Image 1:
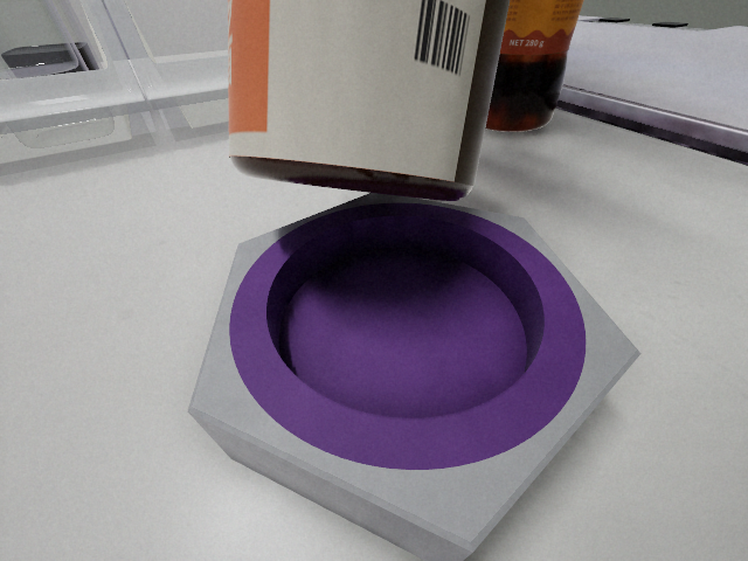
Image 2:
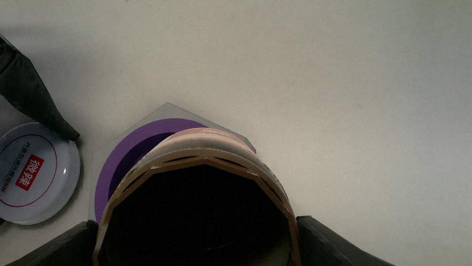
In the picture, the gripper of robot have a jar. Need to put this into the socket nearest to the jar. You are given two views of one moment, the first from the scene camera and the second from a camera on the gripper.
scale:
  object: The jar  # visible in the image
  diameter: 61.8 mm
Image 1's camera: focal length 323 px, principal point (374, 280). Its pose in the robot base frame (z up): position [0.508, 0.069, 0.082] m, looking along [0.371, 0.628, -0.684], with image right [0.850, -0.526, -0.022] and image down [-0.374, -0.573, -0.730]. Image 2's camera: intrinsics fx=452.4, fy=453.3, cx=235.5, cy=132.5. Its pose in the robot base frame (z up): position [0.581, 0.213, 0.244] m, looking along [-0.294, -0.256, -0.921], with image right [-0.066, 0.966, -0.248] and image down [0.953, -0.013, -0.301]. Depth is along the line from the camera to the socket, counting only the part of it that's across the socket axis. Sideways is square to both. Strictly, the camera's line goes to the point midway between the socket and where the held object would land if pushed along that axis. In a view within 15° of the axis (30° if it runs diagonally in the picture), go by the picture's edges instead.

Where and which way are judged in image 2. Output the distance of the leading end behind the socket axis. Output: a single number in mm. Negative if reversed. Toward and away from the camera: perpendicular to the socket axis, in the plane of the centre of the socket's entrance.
-24.4
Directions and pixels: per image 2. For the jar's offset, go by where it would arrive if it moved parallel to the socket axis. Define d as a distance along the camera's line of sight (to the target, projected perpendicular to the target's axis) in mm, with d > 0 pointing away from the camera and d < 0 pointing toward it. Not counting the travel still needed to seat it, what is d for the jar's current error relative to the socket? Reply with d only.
-24.4
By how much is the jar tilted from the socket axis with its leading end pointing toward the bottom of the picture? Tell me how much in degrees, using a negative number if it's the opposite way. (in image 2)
-11
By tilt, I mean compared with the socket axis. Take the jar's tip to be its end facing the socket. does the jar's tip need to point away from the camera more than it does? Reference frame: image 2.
no
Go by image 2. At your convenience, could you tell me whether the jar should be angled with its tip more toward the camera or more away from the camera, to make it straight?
Toward
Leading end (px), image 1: (354, 189)
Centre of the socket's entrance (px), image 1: (401, 286)
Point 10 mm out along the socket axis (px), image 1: (403, 255)
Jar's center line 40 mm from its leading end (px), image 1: (370, 15)
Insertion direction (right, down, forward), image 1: [0.02, 0.73, 0.68]
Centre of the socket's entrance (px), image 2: (164, 192)
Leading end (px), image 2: (202, 191)
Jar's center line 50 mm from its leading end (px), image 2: (201, 218)
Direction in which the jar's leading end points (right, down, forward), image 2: [-0.06, -0.07, 1.00]
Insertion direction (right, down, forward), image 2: [0.25, 0.30, 0.92]
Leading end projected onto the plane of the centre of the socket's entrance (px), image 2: (211, 197)
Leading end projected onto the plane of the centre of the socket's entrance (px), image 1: (357, 234)
